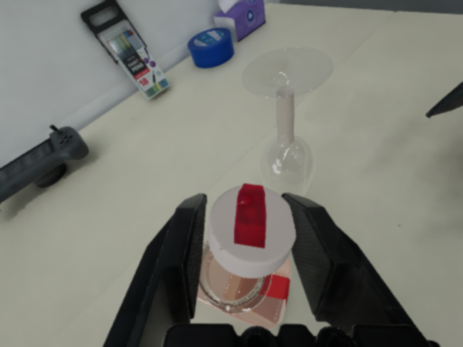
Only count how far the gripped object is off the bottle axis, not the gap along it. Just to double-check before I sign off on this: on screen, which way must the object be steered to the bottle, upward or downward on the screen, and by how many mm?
Downward, 11 mm
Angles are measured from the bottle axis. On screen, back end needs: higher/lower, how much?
Lower, 5°
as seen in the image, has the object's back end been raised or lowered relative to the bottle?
it's been raised.
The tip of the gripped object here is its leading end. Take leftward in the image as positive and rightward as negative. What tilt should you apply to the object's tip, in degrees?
-14°
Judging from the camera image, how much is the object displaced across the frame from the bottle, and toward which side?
13 mm toward the right
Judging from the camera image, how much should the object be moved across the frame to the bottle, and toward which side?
13 mm toward the left
